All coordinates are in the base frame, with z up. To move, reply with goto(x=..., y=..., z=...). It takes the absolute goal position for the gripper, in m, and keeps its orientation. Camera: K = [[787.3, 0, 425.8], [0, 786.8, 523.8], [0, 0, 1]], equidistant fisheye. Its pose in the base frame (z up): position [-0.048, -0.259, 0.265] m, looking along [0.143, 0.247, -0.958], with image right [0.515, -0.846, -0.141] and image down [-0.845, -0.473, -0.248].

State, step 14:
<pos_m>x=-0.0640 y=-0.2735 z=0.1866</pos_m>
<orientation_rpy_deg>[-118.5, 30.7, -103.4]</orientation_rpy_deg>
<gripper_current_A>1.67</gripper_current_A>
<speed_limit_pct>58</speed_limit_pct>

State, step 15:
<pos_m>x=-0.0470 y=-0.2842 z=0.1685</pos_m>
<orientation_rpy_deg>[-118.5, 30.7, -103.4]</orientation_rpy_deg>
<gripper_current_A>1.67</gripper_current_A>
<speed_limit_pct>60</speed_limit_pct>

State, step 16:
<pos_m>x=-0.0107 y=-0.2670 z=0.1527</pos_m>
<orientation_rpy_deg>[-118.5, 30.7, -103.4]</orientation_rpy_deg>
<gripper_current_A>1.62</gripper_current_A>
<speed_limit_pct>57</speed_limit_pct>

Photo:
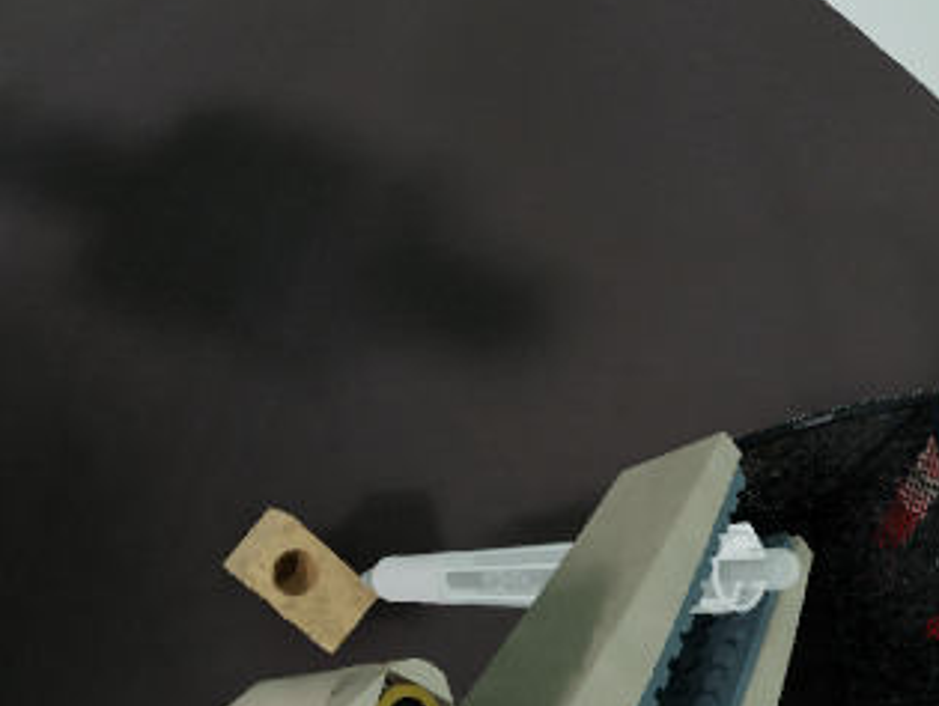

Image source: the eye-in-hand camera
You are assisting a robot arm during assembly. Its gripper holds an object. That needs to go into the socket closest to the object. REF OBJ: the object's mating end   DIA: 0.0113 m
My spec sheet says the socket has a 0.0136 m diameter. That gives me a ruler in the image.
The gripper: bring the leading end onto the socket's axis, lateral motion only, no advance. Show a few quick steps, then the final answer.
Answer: Now at x=-0.0107 y=-0.2670 z=0.1527
Move by x=-0.0091 y=0.0121 z=0.0110
x: -0.0107 - 0.0091 = -0.0198
y: -0.2670 + 0.0121 = -0.2549
z: 0.1527 + 0.0110 = 0.1637
Final answer: goto(x=-0.0198, y=-0.2549, z=0.1637)

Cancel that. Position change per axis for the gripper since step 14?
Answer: x=0.0533 y=0.0065 z=-0.0339

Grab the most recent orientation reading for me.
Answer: [-118.5, 30.7, -103.4]
